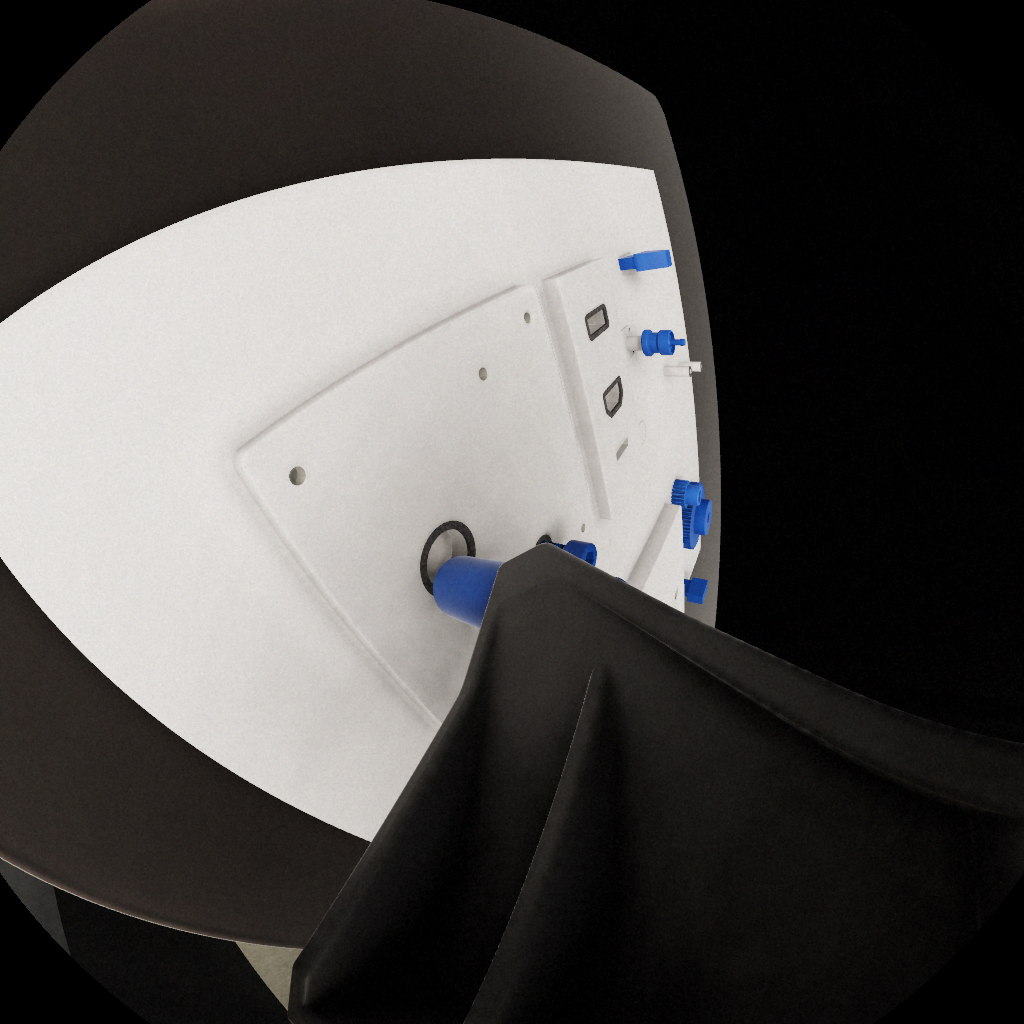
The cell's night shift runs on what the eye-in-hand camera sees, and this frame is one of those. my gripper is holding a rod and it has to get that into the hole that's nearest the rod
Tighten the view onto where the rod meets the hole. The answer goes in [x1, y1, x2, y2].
[330, 500, 530, 700]
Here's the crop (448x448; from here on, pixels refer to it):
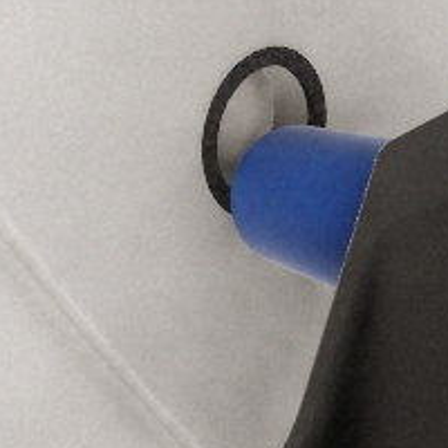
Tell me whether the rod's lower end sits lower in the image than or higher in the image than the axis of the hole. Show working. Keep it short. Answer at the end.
Leading end at (292, 194), hole at (268, 134)
Gap along the axis ≈ 9.7 mm
Pushed straight in, it lands at (234, 175)
Its miss has a component of 49.3 px toward the bottom of the picture
Scale that way ≈ 8.21 px/mm
Offset = 49.3 / 8.21 = 6.0 mm
=> Lower
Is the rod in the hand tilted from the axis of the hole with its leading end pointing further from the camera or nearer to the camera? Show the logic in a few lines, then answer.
Leading end at (292, 194)
10 mm back along its center line: (339, 207)
If it were straight, that would be at (361, 217)
The difference has a component of 19.1 px nearer to the camera
At about 5.59 px/mm, that's 19.1 / 5.59 = 3.4 mm
Its tail end leans asin(3.4 / 10) = 20° that way, so its leading end points further from the camera
=> Further
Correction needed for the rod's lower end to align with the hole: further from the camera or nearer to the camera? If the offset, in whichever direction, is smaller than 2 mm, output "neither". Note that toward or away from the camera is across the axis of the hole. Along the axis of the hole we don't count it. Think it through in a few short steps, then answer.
Leading end at (292, 194), hole at (268, 134)
Gap along the axis ≈ 9.7 mm
Pushed straight in, it lands at (234, 175)
Its miss has a component of 20.5 px nearer to the camera
Scale that way ≈ 5.59 px/mm
Offset = 20.5 / 5.59 = 3.7 mm
=> Further
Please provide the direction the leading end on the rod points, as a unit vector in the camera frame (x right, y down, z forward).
[-0.58, 0.01, 0.81]
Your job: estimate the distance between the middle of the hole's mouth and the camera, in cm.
12.0 cm
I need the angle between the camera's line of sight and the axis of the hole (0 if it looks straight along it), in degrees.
48°
